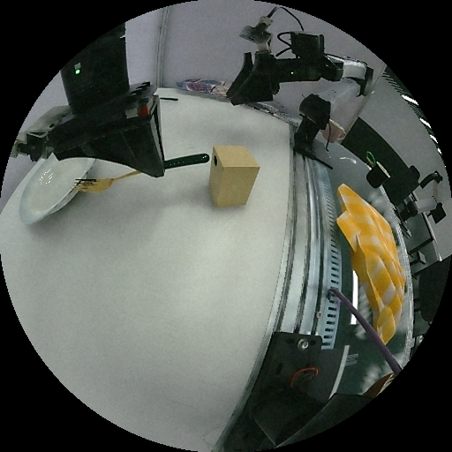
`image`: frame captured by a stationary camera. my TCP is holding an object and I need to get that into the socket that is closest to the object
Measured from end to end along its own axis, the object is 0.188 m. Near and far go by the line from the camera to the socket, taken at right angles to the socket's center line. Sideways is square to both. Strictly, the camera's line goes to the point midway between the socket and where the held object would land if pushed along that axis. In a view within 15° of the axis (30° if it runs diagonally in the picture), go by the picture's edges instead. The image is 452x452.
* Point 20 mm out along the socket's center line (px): (199, 161)
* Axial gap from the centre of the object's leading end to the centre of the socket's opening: 8.1 mm
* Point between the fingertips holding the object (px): (152, 170)
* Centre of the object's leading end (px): (209, 157)
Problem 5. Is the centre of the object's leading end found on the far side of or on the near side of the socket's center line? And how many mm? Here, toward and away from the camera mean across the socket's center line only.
Can't tell exactly from this view: probably between 18.0 mm to the near side and 2.0 mm to the far side. I'd look again from closer, or from another side.
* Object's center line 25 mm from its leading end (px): (188, 160)
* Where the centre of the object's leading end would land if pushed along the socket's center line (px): (216, 157)
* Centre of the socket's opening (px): (215, 160)
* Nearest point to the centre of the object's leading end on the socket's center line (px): (209, 161)
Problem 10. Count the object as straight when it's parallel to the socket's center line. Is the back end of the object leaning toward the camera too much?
No
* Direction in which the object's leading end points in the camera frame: [0.97, -0.18, 0.15]
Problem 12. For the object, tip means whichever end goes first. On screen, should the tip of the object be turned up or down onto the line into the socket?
down
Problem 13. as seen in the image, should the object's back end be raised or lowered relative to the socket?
it should be raised.
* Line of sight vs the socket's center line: 76 degrees
